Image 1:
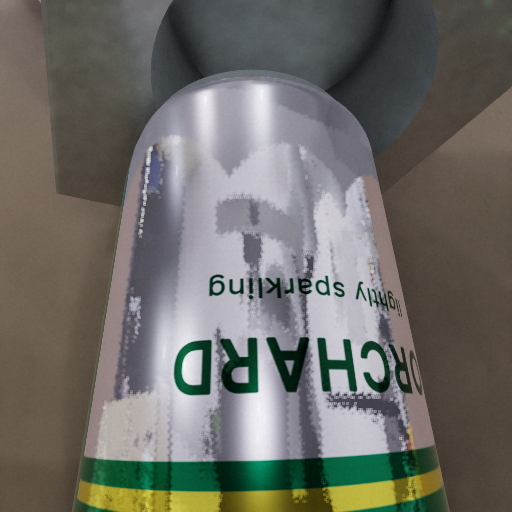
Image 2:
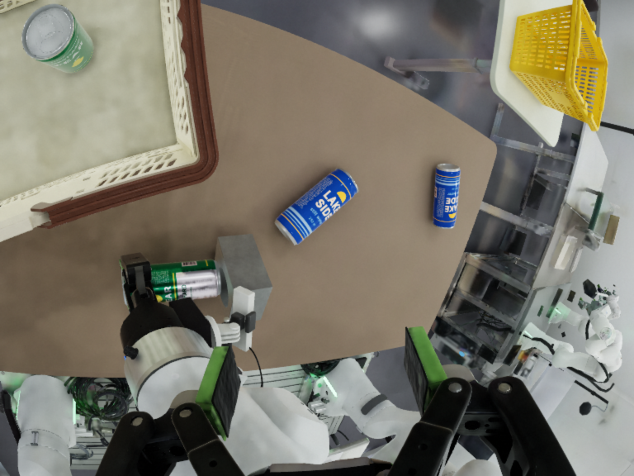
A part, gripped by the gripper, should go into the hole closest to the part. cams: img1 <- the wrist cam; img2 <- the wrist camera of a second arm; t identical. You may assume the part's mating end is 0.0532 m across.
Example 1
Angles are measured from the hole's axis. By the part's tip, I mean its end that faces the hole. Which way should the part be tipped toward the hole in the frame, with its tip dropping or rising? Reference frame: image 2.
rising

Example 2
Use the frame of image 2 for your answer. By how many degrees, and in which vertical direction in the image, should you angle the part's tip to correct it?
2° up

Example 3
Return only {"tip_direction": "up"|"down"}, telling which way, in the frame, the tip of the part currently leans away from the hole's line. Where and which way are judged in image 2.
{"tip_direction": "down"}

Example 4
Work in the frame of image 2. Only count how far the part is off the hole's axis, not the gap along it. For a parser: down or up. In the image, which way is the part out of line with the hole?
up

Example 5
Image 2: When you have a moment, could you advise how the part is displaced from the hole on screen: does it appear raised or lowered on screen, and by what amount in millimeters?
Raised, 14.1 mm

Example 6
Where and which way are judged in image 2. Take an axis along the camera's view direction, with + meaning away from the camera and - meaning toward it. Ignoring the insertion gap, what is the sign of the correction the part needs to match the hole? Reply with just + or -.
-

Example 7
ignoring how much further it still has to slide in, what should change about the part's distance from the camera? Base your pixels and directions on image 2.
make it closer

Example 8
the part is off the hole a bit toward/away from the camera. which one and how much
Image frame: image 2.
away, 6.0 mm

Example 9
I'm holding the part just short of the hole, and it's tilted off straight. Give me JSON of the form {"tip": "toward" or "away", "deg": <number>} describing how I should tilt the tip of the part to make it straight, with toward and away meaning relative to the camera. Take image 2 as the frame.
{"tip": "away", "deg": 3}

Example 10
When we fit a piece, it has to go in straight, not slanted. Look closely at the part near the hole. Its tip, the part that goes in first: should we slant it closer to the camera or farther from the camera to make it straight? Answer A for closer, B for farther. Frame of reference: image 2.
B

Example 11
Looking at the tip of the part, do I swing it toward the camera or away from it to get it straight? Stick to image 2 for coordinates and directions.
Away
